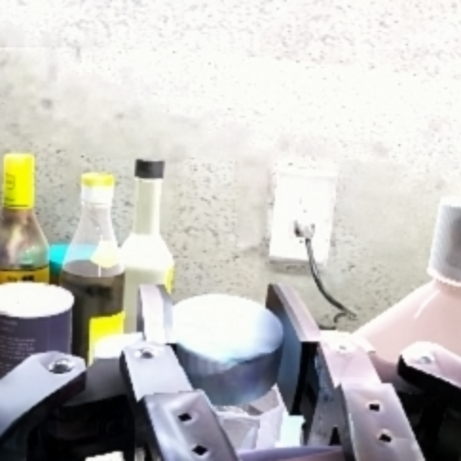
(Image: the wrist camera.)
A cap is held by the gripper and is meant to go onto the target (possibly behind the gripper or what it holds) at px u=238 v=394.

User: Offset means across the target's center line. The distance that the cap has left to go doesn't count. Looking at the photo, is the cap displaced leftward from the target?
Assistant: Yes
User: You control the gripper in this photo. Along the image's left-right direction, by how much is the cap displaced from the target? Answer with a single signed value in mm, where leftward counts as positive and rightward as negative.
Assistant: +6 mm
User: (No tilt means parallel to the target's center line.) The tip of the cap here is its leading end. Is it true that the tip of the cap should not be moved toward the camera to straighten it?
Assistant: No
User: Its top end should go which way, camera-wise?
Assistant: Away from the camera.
